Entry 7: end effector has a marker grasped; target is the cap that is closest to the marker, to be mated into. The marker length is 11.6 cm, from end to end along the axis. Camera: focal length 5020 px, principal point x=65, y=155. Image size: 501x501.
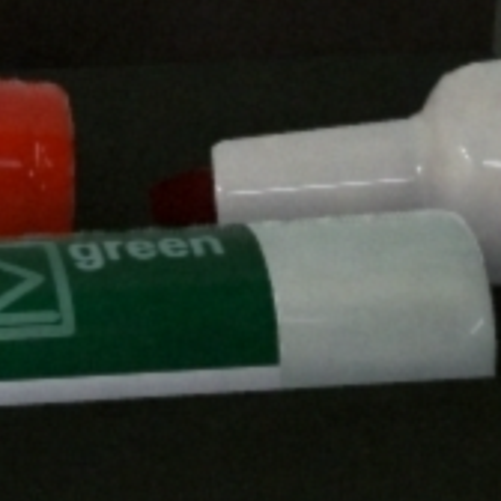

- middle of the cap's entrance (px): x=60, y=185
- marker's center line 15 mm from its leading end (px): x=345, y=186
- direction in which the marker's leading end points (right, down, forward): [-0.99, 0.09, 0.05]
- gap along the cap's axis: 7 mm
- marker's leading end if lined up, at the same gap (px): x=156, y=187
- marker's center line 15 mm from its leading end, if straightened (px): x=343, y=207
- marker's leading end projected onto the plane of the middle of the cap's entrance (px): x=56, y=203

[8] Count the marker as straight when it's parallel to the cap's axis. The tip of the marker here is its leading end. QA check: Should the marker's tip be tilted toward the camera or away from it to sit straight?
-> The tip should be tilted 11° toward the camera.

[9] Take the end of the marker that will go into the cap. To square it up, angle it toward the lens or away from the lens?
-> Toward the lens

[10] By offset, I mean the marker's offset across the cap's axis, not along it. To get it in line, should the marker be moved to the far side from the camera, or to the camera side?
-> To the camera side, 3 mm.

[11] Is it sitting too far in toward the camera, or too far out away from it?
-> Too far out away from it

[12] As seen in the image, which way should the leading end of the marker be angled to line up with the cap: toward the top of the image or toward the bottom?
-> top

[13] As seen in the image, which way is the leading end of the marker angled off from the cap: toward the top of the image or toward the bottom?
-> bottom
